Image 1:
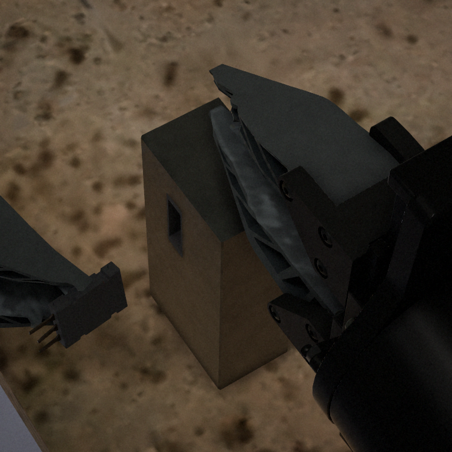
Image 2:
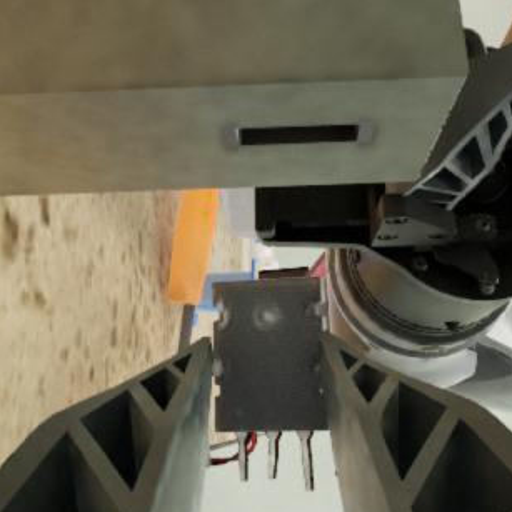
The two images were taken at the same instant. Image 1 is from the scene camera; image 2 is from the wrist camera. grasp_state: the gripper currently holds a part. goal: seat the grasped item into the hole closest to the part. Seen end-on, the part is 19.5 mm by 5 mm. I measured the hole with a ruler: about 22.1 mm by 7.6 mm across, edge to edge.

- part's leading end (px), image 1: (119, 283)
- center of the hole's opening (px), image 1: (174, 225)
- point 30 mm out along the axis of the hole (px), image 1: (96, 266)
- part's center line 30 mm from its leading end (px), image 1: (46, 334)
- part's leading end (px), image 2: (268, 279)
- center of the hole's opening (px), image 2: (297, 135)
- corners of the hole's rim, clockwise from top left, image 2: (235, 128), (360, 124), (356, 141), (239, 145)
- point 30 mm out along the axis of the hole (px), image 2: (304, 299)
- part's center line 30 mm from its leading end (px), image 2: (274, 457)
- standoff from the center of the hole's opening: 25.2 mm
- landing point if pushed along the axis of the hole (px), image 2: (265, 149)
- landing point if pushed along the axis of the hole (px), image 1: (184, 249)
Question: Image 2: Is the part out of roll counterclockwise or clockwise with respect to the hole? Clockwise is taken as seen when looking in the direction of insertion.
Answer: counterclockwise
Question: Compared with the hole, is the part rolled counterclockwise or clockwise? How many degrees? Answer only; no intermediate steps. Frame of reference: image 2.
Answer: counterclockwise, 9 deg
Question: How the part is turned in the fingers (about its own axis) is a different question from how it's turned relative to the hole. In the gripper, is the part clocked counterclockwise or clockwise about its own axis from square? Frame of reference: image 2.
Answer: counterclockwise
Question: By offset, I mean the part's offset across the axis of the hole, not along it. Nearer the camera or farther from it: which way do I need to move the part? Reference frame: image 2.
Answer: Nearer the camera.
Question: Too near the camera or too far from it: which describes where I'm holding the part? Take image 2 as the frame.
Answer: Too far from it.
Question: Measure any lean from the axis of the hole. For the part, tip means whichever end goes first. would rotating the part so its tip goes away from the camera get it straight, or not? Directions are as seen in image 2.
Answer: yes
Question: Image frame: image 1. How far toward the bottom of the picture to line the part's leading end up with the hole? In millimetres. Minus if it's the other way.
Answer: -8.5
